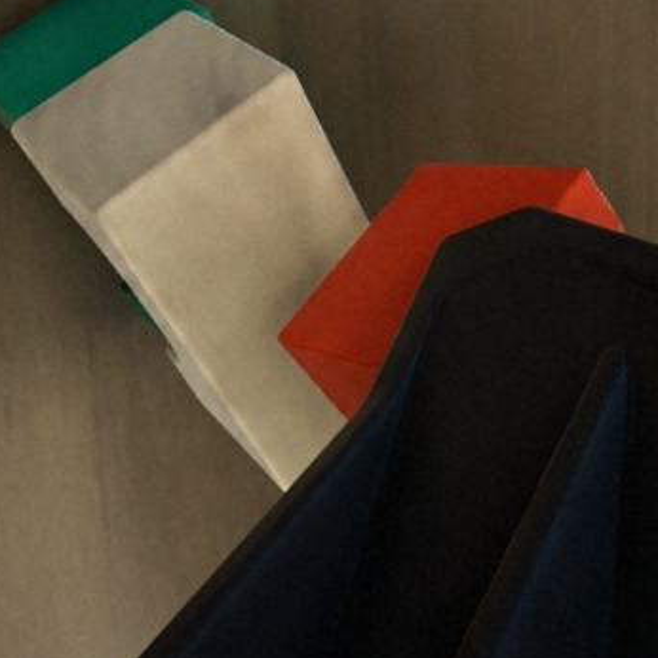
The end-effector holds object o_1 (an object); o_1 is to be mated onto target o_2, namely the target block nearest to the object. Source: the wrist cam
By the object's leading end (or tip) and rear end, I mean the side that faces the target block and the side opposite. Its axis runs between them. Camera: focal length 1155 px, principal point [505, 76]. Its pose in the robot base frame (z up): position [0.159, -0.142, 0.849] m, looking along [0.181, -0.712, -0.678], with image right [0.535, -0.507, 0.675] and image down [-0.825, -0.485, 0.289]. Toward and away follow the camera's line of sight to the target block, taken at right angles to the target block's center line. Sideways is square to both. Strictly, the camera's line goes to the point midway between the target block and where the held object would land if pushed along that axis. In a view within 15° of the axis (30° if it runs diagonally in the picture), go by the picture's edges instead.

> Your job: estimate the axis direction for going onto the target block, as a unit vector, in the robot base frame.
[0.00, 0.00, -1.00]
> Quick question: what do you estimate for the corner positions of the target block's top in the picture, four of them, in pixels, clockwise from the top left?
[93, 214], [296, 62], [445, 368], [298, 511]
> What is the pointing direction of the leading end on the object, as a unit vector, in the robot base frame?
[-0.28, -0.20, -0.94]
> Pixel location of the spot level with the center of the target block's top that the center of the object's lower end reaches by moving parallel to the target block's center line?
[374, 327]
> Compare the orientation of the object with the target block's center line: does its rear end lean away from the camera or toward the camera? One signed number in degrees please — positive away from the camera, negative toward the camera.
-13
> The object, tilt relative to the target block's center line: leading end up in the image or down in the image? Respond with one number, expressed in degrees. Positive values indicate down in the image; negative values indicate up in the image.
15
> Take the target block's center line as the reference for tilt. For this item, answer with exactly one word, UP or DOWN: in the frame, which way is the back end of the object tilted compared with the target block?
UP
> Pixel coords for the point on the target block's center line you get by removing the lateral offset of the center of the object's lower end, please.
[403, 384]
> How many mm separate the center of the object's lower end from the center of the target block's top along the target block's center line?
22.9 mm
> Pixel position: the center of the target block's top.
[297, 303]
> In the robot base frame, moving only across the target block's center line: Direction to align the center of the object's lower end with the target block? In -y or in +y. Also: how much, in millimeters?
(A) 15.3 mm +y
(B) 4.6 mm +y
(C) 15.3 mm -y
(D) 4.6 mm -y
A
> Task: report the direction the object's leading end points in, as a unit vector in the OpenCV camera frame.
[-0.68, 0.06, 0.73]
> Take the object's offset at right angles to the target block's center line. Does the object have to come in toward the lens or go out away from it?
in
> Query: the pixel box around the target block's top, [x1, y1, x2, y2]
[93, 62, 445, 511]
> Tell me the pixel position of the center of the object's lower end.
[479, 404]
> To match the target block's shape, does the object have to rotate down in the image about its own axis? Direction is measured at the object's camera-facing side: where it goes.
no
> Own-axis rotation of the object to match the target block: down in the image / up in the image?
up
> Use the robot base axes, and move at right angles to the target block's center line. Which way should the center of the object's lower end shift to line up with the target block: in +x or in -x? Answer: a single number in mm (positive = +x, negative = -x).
-2.2
